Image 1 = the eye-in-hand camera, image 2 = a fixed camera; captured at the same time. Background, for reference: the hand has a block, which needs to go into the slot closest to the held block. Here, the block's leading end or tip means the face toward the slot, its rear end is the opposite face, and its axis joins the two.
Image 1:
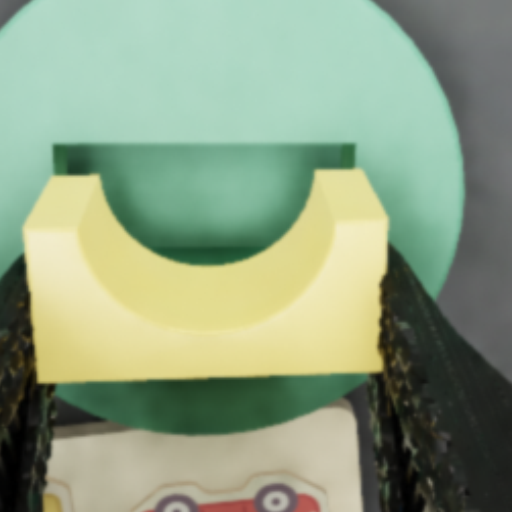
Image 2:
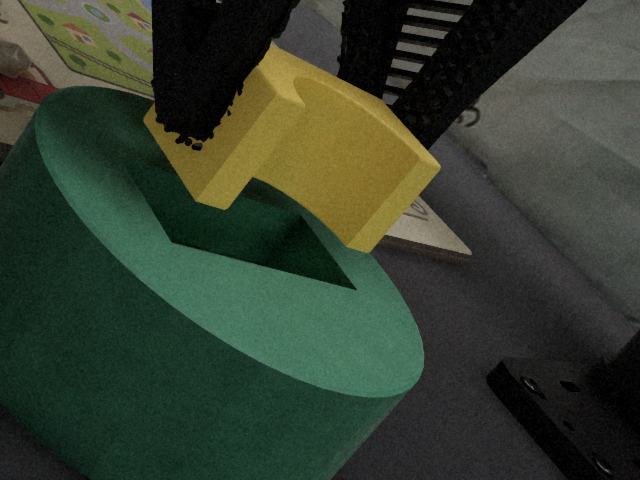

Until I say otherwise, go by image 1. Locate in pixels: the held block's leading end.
[209, 239]

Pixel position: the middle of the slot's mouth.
[205, 213]

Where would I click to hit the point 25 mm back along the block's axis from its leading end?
[209, 295]

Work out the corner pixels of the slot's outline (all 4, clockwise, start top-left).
[52, 143], [356, 143], [348, 278], [60, 281]

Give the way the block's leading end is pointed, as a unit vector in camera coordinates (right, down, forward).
[-0.05, -0.30, 0.95]

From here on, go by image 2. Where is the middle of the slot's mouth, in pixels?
[244, 227]

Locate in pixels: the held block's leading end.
[260, 192]

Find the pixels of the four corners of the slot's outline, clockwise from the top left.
[119, 156], [301, 215], [357, 290], [171, 242]

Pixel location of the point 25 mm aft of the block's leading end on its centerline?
[326, 108]

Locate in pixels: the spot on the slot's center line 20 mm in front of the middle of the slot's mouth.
[294, 160]

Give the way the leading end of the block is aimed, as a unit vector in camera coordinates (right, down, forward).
[-0.60, 0.73, 0.32]

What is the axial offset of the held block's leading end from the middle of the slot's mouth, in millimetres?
8.9 mm

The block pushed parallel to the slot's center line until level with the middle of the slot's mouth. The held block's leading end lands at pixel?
[239, 221]

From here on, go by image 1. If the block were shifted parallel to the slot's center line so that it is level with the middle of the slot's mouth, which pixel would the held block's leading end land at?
[209, 222]

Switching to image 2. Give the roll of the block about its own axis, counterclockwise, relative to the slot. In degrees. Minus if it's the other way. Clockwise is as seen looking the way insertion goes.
1.5

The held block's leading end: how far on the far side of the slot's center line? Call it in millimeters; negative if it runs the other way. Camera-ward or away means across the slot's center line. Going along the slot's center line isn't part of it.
0.9

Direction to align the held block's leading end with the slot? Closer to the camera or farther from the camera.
Closer

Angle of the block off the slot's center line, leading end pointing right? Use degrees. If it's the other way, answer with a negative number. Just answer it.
-1.2
